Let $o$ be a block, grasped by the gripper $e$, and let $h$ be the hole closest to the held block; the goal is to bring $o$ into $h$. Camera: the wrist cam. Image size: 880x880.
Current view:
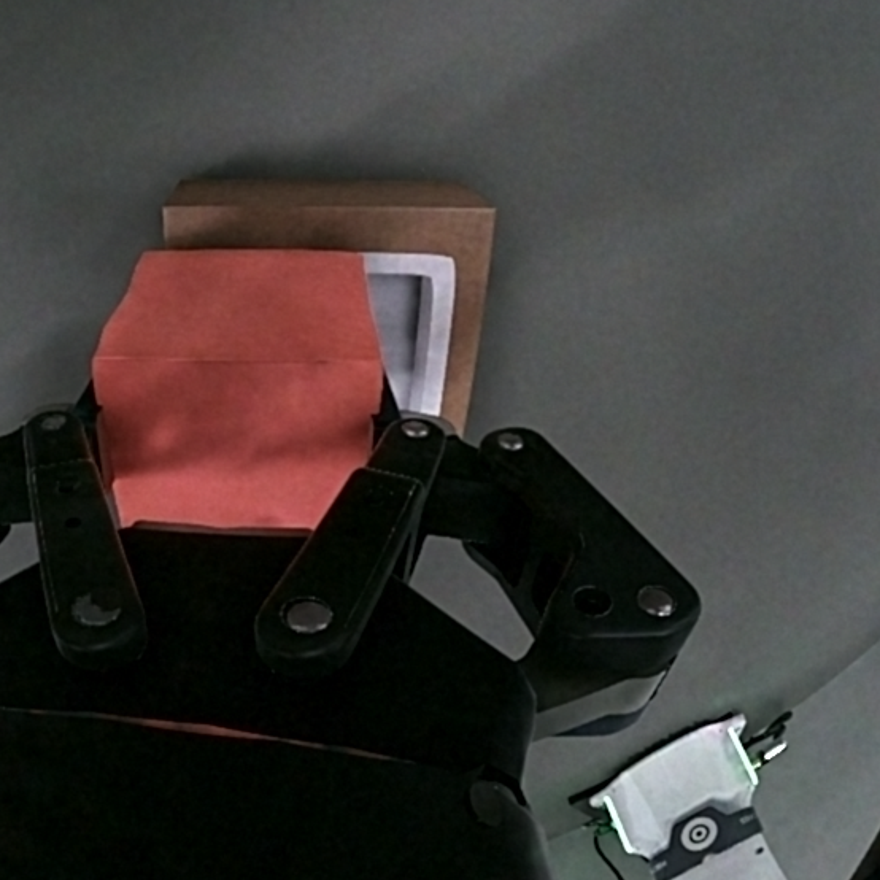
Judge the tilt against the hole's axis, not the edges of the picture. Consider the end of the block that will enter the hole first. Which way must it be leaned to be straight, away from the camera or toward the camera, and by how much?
Away from the camera, 2°
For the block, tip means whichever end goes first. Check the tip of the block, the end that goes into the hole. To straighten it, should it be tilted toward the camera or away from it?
Away from it
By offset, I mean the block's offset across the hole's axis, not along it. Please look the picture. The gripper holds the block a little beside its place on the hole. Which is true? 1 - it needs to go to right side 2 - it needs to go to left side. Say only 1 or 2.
1
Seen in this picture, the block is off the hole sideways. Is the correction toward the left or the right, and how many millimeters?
Toward the right, 21.4 mm
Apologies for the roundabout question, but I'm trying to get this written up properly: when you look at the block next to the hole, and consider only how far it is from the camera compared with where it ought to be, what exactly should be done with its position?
Move it farther from the camera
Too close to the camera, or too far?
Too close.
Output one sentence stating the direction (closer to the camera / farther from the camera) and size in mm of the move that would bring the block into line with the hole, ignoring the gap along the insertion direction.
Move it 12.2 mm farther from the camera.
